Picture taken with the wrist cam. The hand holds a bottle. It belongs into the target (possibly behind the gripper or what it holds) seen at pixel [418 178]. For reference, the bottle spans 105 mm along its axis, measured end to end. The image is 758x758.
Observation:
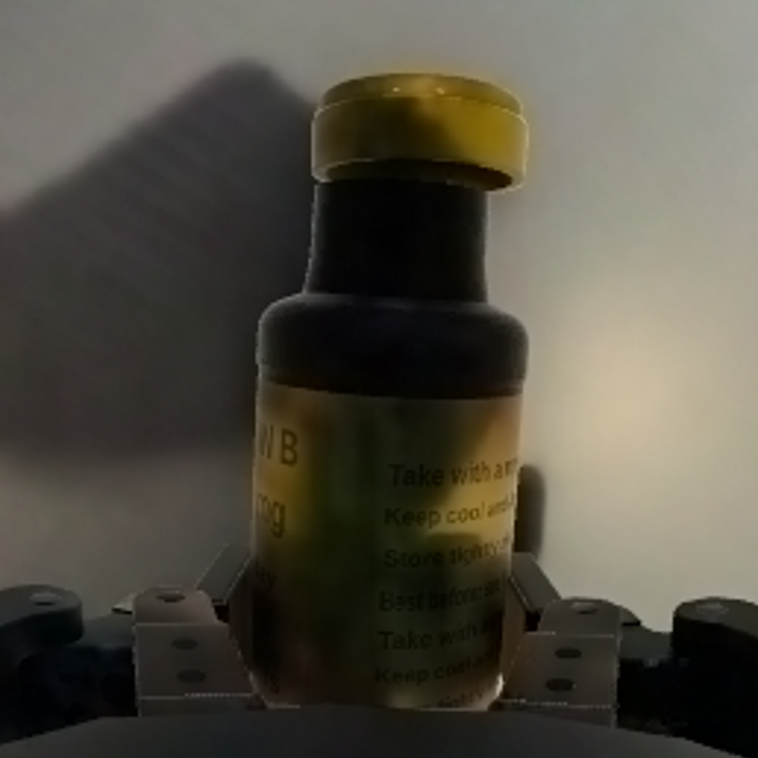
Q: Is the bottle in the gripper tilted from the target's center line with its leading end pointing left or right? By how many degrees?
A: 1 degree right
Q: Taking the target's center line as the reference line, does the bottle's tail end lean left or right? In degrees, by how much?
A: 1 degree left
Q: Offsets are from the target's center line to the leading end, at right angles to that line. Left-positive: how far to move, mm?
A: -3 mm
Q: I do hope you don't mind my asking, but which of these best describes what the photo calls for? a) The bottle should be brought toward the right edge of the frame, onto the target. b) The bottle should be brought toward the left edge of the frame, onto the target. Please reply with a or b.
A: a
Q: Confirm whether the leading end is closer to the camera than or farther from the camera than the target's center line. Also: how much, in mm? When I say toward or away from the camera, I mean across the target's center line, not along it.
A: Can't tell exactly from this view: somewhere between 15 mm closer and 1 mm closer. I'd look again from closer, or from another side.
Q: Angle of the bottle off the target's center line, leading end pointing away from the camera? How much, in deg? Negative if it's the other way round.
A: -1
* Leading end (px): x=402, y=192
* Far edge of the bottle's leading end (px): x=402, y=204
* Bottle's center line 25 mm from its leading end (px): x=394, y=328
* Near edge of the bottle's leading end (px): x=401, y=179
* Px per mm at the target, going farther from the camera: 1.0
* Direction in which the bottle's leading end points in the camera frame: [0.06, -1.00, 0.04]
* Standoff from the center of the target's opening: 4 mm
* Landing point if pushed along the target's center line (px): x=403, y=173
